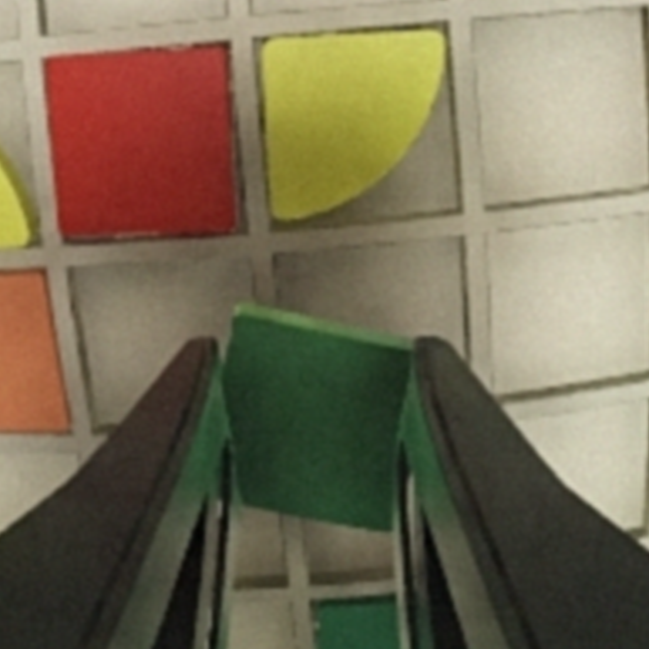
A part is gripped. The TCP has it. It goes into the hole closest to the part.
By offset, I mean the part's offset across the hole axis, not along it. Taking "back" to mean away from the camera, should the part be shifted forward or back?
forward

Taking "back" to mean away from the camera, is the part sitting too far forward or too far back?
too far back

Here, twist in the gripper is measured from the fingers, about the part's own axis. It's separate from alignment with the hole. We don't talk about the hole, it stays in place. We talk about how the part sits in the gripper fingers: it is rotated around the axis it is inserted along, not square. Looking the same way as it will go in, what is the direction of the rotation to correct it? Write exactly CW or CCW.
CCW

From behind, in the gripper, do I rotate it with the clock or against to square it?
against

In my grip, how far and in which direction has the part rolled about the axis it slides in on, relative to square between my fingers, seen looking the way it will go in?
14° clockwise

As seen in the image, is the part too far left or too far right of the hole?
Too far left

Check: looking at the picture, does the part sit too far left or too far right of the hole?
Too far left

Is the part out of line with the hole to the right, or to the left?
left

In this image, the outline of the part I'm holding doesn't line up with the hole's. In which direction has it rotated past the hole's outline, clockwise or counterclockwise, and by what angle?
Clockwise, 18°.

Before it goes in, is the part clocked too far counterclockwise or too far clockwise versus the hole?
clockwise
